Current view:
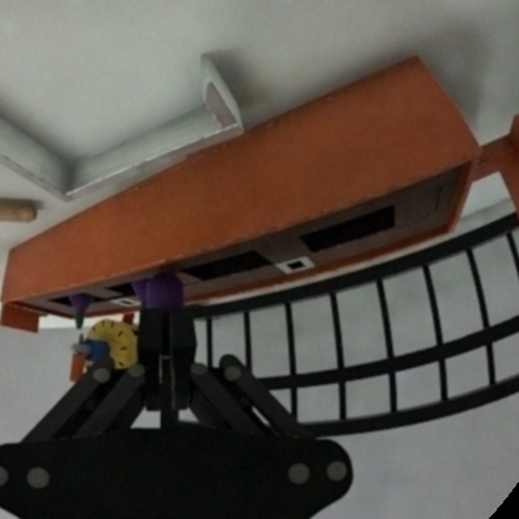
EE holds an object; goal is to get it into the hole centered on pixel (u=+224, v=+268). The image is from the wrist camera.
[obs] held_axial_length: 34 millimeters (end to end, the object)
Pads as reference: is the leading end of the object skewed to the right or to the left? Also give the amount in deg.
0°

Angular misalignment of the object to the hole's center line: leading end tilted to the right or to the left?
Left

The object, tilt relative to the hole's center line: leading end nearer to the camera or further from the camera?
Further

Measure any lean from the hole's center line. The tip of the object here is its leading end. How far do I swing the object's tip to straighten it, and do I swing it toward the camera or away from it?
12°, toward the camera
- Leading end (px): (164, 278)
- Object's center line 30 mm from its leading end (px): (165, 347)
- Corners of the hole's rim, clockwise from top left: (174, 271), (253, 249), (274, 264), (202, 282)
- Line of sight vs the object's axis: 61°
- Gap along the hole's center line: 3.5 mm
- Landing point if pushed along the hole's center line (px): (165, 270)
